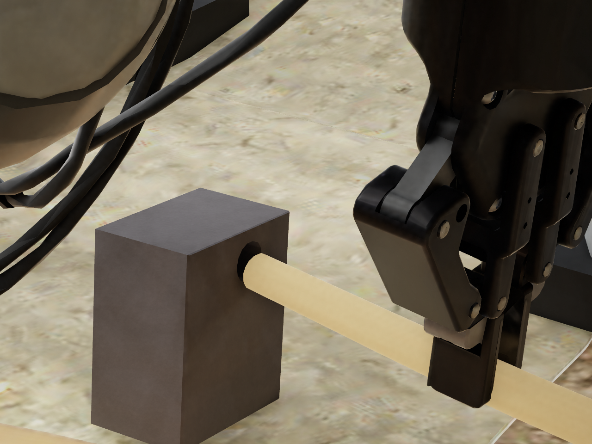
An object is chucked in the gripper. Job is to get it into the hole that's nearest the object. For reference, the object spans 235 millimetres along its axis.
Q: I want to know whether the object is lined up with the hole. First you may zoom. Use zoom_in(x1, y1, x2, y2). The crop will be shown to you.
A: zoom_in(220, 170, 380, 330)
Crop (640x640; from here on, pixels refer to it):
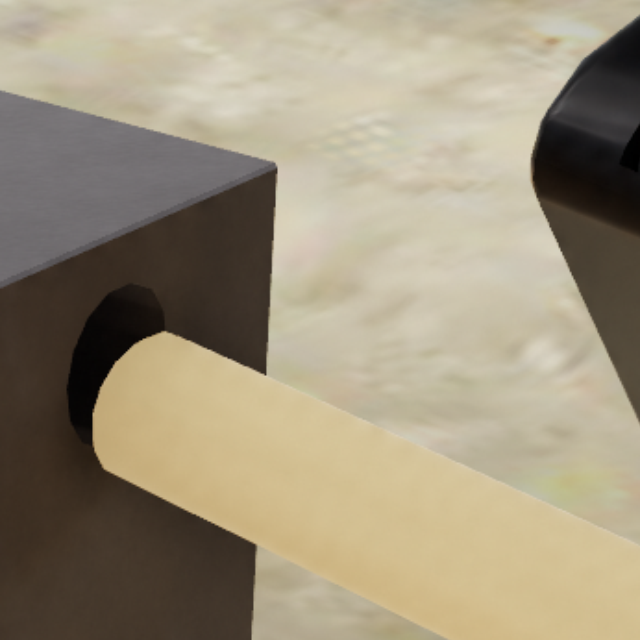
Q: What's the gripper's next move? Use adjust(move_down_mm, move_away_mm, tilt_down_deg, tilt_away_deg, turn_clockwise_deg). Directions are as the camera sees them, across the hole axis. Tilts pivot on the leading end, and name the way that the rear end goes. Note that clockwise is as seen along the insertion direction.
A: adjust(-2.5, -2.7, -7, 0, 0)
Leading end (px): (131, 398)
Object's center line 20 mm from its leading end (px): (307, 475)
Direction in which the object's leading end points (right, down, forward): [-0.80, -0.33, 0.50]
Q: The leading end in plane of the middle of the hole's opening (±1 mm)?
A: Yes
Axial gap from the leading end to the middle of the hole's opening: 1 mm
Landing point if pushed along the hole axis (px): (124, 396)
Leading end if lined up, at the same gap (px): (124, 367)
